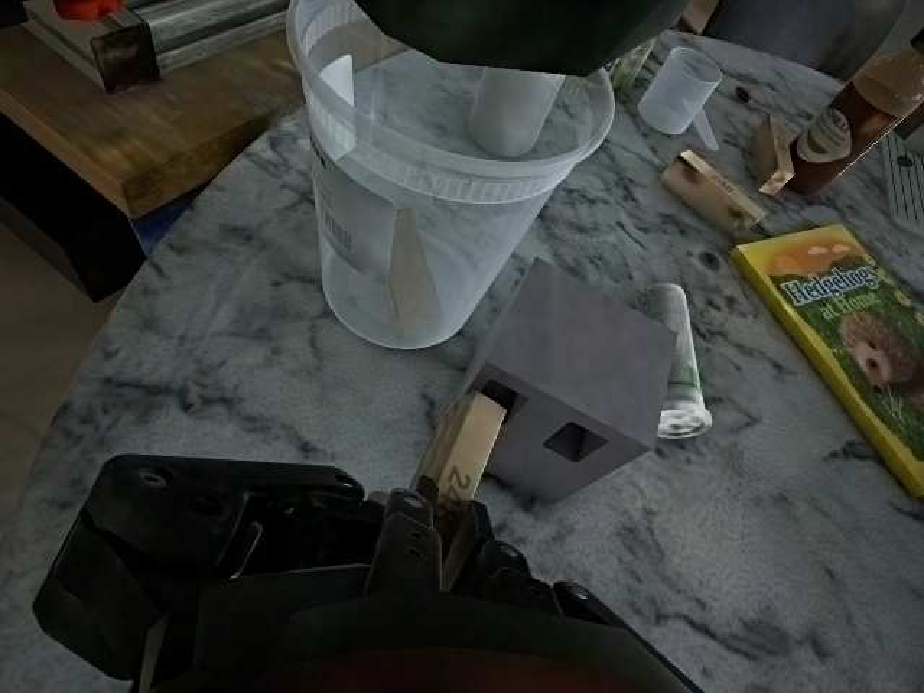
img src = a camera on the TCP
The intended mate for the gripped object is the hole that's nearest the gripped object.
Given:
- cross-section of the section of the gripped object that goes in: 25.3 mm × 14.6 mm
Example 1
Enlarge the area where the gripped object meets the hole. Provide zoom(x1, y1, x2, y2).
zoom(390, 330, 570, 510)
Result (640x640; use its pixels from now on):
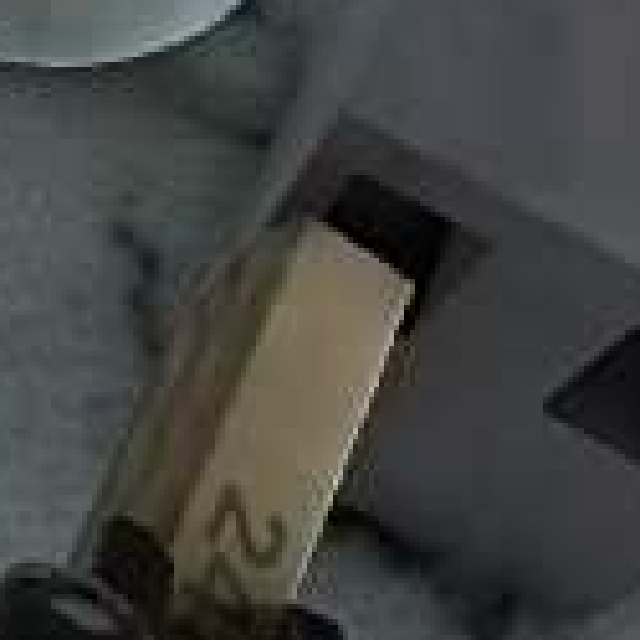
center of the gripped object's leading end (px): (305, 269)
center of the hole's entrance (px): (383, 259)
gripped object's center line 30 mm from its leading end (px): (192, 527)
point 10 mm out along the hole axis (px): (350, 335)
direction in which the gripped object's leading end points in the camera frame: [0.39, -0.79, 0.48]
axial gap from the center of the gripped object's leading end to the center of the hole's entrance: 5.3 mm
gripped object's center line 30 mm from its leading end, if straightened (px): (193, 517)
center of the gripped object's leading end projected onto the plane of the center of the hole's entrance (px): (323, 230)

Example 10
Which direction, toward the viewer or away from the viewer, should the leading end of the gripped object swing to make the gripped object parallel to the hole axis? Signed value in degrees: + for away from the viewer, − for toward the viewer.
6

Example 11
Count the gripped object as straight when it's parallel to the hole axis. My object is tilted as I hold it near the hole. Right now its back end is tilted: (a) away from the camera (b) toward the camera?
a

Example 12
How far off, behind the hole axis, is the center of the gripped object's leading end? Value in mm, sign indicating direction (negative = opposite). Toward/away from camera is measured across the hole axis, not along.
-0.5

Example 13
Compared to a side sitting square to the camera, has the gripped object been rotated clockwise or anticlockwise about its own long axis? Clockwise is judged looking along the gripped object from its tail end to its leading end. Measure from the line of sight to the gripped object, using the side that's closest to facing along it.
clockwise

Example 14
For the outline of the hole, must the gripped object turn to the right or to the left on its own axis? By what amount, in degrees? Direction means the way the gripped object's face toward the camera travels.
left, 15°

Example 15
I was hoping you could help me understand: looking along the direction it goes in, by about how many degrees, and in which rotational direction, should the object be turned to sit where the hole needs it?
15° counterclockwise
